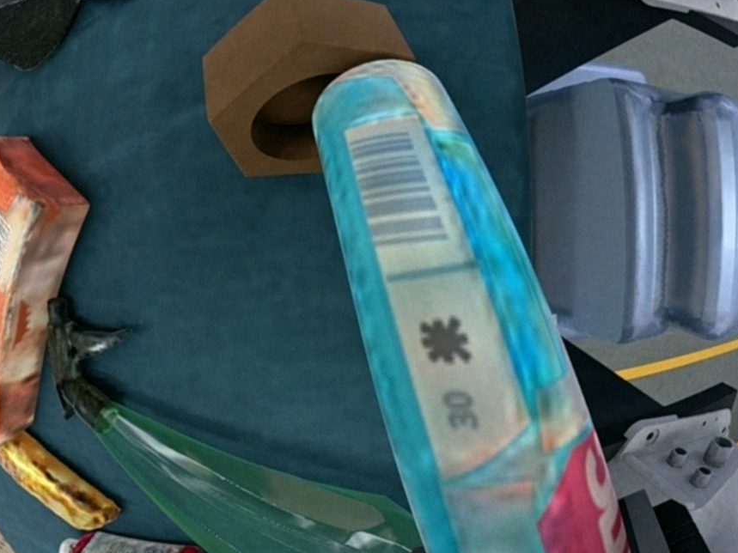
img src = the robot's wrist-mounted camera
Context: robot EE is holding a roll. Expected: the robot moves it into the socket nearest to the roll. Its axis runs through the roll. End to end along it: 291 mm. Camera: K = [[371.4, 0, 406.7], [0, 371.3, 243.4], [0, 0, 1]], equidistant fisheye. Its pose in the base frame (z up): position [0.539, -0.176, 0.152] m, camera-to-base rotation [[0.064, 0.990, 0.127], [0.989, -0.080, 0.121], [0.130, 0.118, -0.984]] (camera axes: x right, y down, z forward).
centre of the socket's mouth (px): x=320, y=121
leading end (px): x=379, y=110
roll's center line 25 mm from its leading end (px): x=398, y=162
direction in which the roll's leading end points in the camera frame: [-0.27, -0.85, 0.45]
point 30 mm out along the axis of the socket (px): x=344, y=193
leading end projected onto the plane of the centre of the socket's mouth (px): x=373, y=97

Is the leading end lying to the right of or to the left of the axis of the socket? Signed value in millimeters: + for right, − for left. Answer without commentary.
20.8

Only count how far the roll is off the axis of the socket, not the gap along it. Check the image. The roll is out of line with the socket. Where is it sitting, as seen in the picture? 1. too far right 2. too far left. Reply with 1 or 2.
1

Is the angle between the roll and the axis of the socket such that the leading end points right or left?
right

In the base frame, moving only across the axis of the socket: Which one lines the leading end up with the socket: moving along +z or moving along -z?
-z

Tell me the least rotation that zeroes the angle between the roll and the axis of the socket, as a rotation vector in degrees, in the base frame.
[-5, 11, 4]

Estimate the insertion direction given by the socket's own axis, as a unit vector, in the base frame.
[-0.89, -0.25, -0.39]

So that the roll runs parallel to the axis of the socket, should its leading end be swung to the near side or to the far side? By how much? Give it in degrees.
near side, 13°

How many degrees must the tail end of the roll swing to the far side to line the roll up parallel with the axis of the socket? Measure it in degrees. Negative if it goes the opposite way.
13

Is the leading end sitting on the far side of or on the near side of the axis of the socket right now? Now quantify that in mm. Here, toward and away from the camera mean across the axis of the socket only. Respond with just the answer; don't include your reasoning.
near side, 2.4 mm
